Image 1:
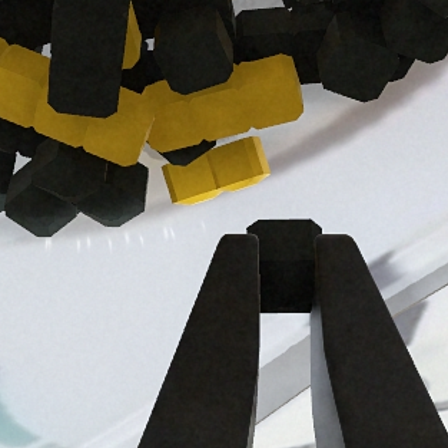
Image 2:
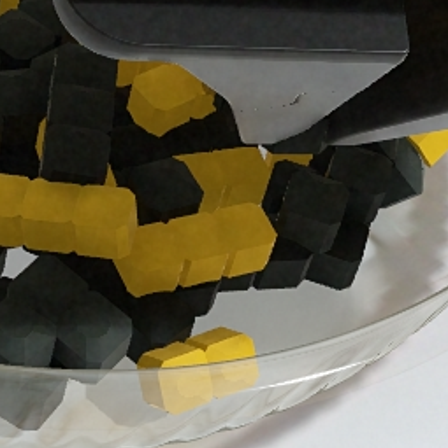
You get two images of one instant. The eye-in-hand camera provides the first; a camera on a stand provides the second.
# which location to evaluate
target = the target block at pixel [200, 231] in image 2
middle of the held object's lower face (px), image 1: [283, 246]
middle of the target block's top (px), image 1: [221, 119]
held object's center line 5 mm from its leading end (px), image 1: [285, 278]
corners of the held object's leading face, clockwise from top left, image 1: [246, 219], [322, 218], [318, 271], [246, 272]
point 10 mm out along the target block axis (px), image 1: [222, 168]
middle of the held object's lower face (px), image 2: [289, 129]
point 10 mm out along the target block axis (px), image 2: [216, 182]
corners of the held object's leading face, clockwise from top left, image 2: [251, 103], [316, 104], [328, 154], [262, 154]
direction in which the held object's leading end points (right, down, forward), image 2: [-0.21, 0.60, 0.77]
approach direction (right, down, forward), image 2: [-0.24, 0.61, 0.76]
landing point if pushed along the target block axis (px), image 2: [251, 241]
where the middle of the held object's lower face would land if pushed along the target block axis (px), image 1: [272, 128]

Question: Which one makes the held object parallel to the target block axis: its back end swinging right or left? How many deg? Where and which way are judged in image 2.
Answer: 1° right

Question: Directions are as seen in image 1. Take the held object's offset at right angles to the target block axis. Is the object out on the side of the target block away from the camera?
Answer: Yes

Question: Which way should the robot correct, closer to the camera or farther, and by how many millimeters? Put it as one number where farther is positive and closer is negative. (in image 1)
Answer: -1.9 mm
